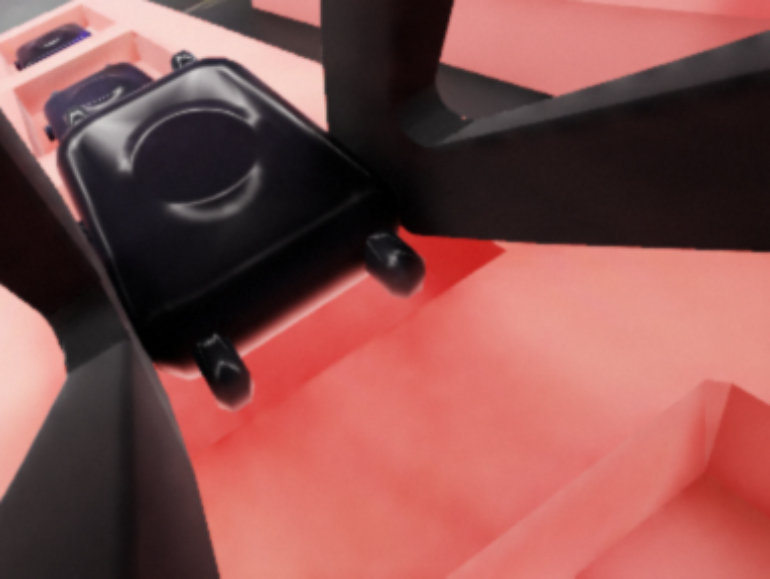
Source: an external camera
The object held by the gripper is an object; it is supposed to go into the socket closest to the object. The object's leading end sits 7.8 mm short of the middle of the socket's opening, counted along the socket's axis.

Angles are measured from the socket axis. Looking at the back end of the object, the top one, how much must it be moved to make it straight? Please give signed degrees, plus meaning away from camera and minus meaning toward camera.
+14°
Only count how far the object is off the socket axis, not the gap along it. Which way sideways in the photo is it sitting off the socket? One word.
right
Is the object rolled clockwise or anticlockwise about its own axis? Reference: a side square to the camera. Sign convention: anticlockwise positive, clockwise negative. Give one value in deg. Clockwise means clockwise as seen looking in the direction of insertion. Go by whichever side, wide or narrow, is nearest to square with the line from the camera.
18
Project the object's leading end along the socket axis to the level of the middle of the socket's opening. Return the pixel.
[221, 237]
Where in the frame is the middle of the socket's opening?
[205, 214]
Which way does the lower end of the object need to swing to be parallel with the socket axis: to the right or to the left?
right
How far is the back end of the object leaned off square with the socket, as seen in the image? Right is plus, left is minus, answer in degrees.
3°
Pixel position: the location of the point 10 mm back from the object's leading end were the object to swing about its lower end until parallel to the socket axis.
[184, 143]
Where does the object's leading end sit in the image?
[206, 198]
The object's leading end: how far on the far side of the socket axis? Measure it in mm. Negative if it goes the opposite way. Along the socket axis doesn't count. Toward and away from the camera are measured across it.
-6.3
